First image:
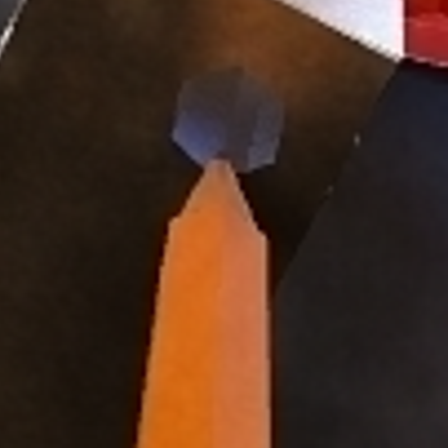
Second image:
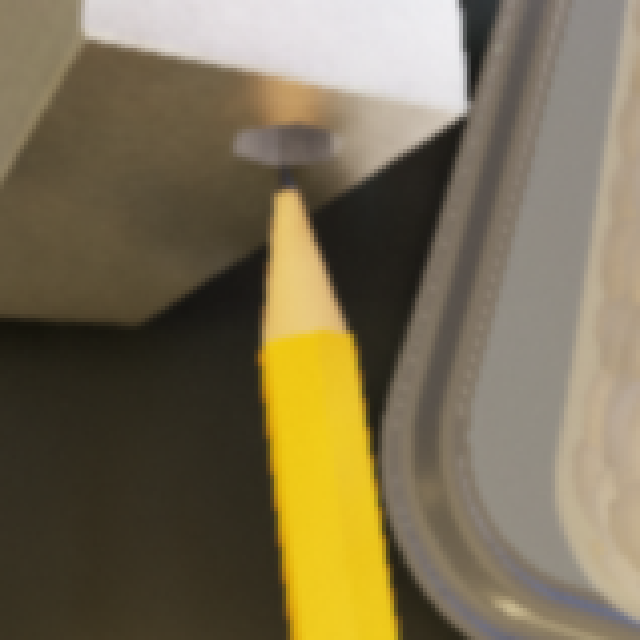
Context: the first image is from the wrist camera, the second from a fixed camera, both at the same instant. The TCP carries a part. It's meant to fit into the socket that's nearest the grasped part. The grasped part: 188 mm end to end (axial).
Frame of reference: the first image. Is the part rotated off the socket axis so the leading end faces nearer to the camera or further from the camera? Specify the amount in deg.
5° further
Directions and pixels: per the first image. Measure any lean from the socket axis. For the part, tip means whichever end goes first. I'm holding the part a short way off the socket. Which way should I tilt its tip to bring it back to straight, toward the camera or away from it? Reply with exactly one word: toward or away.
toward
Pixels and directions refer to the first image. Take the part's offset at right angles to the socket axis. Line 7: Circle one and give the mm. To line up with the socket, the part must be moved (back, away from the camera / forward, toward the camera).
Forward, toward the camera, 2.5 mm
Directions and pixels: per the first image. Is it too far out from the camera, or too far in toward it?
Too far out from the camera, 2.5 mm.
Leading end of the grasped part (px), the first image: (220, 153)
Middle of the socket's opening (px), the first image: (228, 121)
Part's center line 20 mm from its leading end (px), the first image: (211, 286)
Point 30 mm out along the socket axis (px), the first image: (167, 357)
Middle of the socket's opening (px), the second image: (288, 145)
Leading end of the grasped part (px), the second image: (282, 163)
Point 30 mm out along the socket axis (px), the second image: (296, 521)
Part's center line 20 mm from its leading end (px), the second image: (312, 393)
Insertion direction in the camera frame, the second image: [-0.05, -0.95, 0.32]
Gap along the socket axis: 0.0007 m
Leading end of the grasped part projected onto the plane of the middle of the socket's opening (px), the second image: (282, 156)
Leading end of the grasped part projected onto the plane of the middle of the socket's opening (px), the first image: (221, 149)
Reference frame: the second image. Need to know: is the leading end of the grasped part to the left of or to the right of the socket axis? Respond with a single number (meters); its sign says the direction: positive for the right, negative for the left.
-0.0005
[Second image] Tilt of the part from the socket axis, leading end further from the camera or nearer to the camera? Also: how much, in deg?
3° further
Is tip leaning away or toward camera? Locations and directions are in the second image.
away
